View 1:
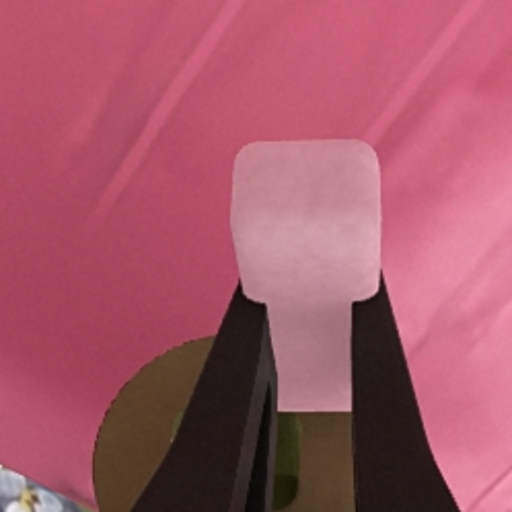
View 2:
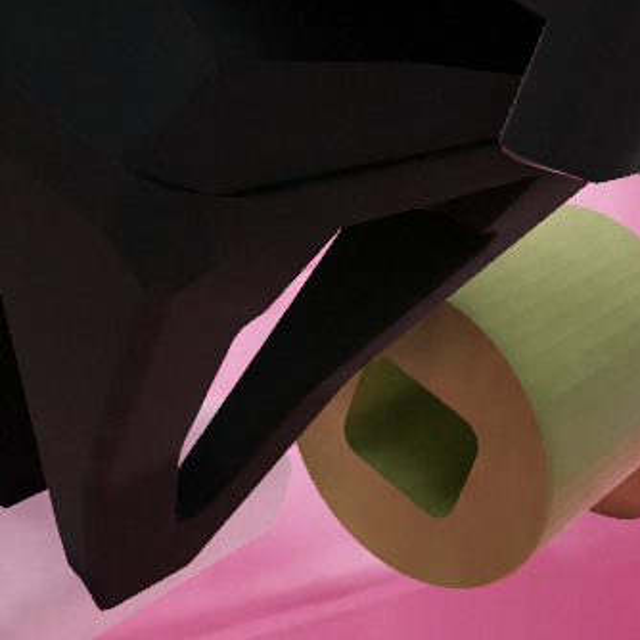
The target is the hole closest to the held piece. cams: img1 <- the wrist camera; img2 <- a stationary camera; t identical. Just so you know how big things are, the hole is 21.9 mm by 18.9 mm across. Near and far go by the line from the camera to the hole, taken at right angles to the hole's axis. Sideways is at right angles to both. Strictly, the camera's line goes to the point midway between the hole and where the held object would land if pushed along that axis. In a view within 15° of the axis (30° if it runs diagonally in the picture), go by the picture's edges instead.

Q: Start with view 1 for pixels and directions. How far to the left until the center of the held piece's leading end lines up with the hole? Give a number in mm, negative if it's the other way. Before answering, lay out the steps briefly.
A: Leading end at [319, 377], hole at [234, 455]
Gap along the axis ≈ 14.8 mm
Pushed straight in, it lands at [320, 418]
Its miss has a component of 89.9 px to the right
Scale that way ≈ 5.95 px/mm
Offset = 89.9 / 5.95 = 15.1 mm
So: 15.1
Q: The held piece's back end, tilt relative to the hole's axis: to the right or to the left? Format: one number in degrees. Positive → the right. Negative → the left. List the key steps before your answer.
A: Leading end at [319, 377]
50 mm back along its center line: [304, 176]
If it were straight, that would be at [314, 167]
The difference has a component of 11.5 px to the left
At about 8.9 px/mm, that's 11.5 / 8.9 = 1.3 mm
Its back end leans asin(1.3 / 50) = 1° that way, so its leading end points to the right
So: -1
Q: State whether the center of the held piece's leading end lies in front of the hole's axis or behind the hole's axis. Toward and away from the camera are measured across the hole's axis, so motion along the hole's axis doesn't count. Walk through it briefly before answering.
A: View 1: leading end at [319, 377], hole at [234, 455]
View 2: leading end at [251, 458], hole at [408, 437]
Let g be the gap along the axis, d the offset away from view 1's camera, and s the offset to the right in view 1
s ≈ 15.1 mm
In view 1 it looks 9.2 mm out along the axis: 0.41 g + 0.91 d - 0.1 s = 9.2
In view 2 it looks 19.9 mm out along the axis: 0.74 g + 0.53 d + 0.41 s = 19.9
Solving: g = 14.9 mm, d = 5.1 mm
So: behind
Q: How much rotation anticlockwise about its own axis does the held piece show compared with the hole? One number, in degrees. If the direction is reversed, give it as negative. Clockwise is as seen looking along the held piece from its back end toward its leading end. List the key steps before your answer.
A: Across its leading end, its midline runs from [268, 377] to [371, 376]
Matched to the hole, that would run from [268, 375] to [371, 378]
So it's rolled about 2° anticlockwise
So: 2
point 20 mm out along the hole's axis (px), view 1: [222, 402]
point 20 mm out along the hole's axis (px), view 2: [307, 498]
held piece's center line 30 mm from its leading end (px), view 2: [60, 560]
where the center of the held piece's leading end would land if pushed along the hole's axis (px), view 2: [326, 418]
